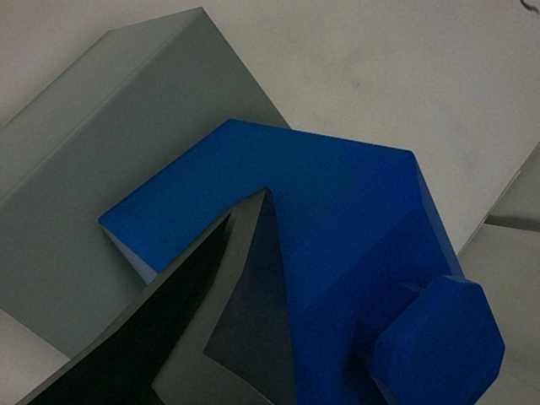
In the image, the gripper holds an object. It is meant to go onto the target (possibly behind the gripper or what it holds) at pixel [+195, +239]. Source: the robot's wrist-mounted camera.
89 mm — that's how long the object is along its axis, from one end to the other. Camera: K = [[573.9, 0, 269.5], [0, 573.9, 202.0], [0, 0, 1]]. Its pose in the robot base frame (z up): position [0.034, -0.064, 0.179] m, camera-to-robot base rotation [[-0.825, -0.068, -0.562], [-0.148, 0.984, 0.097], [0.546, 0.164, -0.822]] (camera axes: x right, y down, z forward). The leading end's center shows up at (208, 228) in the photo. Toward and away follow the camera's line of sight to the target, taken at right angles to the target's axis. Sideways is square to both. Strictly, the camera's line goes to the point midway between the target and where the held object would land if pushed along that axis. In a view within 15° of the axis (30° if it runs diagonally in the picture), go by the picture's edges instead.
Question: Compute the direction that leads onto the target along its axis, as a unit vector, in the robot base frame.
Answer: [0.00, 0.00, -1.00]

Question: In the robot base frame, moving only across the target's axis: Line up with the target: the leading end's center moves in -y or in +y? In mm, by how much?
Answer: +y, 3.9 mm

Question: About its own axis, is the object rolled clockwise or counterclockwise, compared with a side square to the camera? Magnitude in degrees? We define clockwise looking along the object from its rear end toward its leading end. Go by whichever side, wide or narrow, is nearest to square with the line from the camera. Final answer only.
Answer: clockwise, 23.6°

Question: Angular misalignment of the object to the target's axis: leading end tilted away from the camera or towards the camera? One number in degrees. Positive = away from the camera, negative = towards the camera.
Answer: 0.6

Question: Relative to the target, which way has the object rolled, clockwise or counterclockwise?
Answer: clockwise

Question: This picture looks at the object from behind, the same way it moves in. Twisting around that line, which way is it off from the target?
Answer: Clockwise.

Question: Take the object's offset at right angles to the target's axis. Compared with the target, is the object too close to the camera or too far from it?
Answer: Too far

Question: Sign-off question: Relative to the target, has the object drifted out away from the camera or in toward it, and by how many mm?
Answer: Out away from the camera, 1.1 mm

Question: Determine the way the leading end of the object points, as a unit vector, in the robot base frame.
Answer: [-0.03, -0.04, -1.00]

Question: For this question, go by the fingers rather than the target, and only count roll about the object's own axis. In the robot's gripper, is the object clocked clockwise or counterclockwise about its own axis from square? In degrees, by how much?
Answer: clockwise, 10.1°

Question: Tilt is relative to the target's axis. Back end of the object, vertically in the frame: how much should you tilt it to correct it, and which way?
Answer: 2.9°, up

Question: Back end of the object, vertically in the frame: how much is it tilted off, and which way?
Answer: 2.9°, down

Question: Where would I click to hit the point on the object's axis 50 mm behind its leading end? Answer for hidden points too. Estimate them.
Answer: (309, 285)

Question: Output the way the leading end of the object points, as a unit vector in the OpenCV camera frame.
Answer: [-0.52, -0.20, 0.83]

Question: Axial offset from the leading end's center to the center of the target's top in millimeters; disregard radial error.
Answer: 1.8 mm

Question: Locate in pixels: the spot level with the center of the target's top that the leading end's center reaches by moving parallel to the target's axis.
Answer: (205, 226)

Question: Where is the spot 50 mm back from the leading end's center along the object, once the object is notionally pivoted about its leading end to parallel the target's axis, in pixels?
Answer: (316, 275)
